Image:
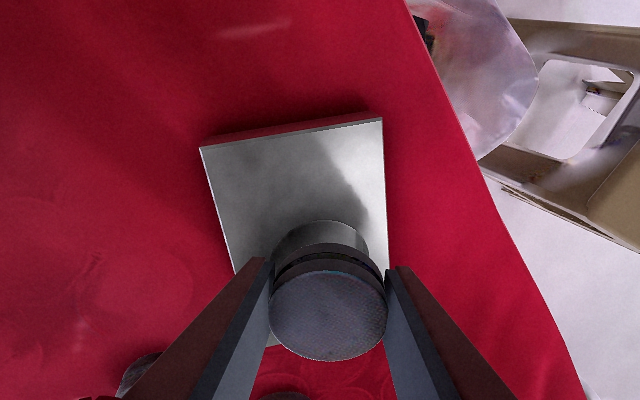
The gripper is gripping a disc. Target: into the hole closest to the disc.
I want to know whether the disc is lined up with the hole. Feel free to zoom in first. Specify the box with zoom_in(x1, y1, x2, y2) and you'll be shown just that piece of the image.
zoom_in(230, 150, 450, 370)
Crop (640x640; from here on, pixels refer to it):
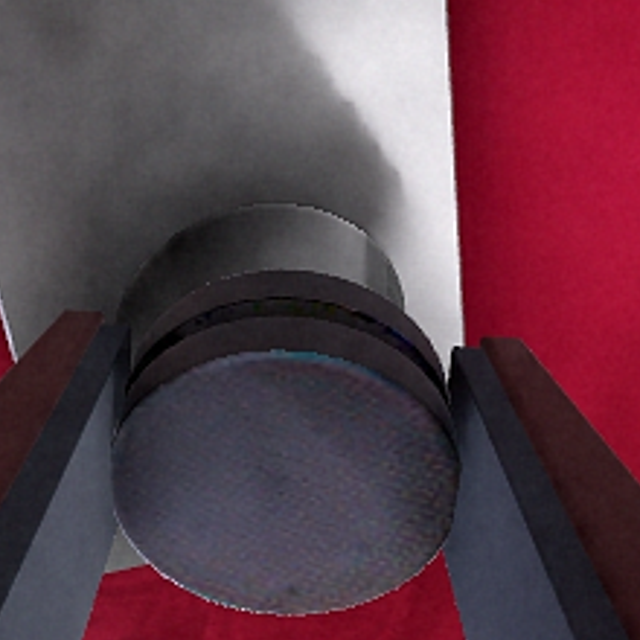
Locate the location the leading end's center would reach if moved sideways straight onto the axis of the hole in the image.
(282, 407)
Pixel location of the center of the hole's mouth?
(262, 335)
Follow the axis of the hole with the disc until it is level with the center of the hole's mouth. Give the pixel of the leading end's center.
(266, 329)
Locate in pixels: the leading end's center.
(286, 400)
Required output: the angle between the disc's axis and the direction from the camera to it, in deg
41
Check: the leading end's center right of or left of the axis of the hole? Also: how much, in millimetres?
1 mm right
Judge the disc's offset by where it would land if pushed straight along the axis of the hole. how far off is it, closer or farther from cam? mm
closer, 1 mm
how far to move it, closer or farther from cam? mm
farther, 1 mm
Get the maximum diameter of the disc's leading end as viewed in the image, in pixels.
319
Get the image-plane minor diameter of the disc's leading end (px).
249
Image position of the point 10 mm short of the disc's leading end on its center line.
(284, 471)
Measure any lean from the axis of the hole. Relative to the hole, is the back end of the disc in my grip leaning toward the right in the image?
No
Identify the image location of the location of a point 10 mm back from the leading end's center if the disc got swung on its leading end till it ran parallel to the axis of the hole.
(306, 467)
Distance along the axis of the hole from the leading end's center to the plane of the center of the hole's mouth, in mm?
13 mm
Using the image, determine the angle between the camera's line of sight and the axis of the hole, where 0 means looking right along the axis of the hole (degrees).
36
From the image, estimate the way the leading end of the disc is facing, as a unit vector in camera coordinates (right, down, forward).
[0.05, -0.44, 0.89]
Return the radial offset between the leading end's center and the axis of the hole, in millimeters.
1
